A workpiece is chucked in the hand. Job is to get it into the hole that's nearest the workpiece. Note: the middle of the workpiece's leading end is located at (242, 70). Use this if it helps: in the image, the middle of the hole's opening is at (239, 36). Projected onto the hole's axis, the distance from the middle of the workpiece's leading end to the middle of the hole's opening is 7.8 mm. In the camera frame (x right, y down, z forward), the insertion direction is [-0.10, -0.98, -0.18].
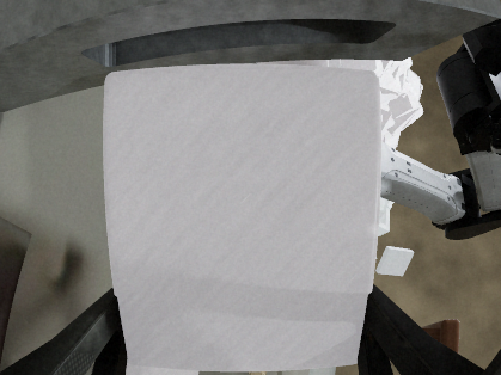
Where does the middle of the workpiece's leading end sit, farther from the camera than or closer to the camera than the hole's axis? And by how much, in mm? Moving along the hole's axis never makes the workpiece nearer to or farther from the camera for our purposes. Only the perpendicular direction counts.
farther, 10.2 mm
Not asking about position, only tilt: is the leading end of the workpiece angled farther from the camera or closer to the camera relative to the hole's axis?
farther
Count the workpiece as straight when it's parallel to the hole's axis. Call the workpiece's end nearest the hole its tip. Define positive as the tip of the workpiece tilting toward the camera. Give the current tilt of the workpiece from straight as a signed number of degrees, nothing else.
-4
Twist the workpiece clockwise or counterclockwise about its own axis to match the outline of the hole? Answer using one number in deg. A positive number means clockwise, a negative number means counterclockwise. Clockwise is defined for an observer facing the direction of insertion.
0
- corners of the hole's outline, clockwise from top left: (76, 51), (400, 23), (370, 44), (107, 68)
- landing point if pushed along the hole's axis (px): (239, 46)
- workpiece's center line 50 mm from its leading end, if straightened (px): (257, 227)
